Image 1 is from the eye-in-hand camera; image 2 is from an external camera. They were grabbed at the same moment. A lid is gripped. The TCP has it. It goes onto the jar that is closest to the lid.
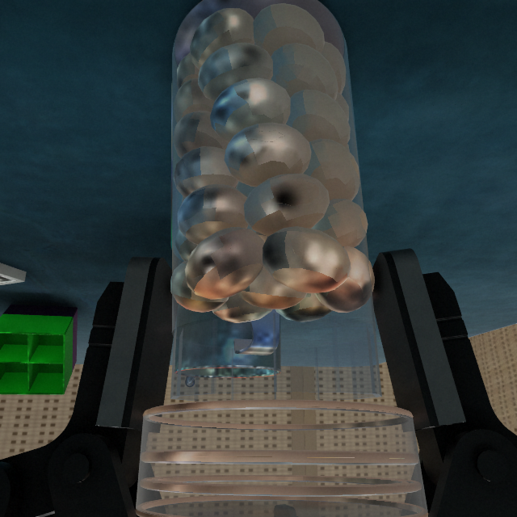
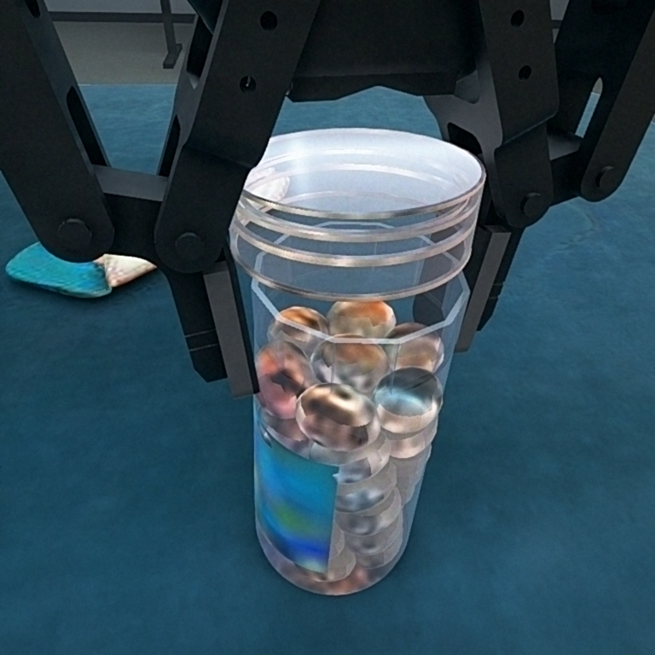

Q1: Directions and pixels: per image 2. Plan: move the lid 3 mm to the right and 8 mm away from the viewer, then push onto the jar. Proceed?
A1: No. That move goes the wrong way. Tilt the lid's tail end 2.3° to the right and 3.9° toward the viewer, pivoting on its leading end. Move the lid 3 mm to the right and 8 mm toward the viewer. Then push it straight on.
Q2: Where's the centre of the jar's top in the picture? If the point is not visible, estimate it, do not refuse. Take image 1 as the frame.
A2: [275, 397]
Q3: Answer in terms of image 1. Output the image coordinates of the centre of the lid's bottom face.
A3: [276, 415]
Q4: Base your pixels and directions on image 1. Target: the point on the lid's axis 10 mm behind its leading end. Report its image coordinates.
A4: [276, 467]
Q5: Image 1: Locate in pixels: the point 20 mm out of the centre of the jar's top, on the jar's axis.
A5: [277, 493]
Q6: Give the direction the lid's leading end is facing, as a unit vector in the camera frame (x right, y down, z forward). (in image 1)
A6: [0.01, -0.91, 0.41]
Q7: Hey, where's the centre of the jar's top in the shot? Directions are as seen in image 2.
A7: [359, 272]
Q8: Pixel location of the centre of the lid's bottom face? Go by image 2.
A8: [349, 238]
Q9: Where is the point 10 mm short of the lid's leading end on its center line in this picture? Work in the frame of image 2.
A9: [350, 197]
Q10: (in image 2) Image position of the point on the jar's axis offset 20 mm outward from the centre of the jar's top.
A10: [367, 189]
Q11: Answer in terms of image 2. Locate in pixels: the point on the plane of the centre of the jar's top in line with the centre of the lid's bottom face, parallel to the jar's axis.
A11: [348, 253]
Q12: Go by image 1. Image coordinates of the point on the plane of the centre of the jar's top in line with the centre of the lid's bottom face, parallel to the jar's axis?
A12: [276, 395]
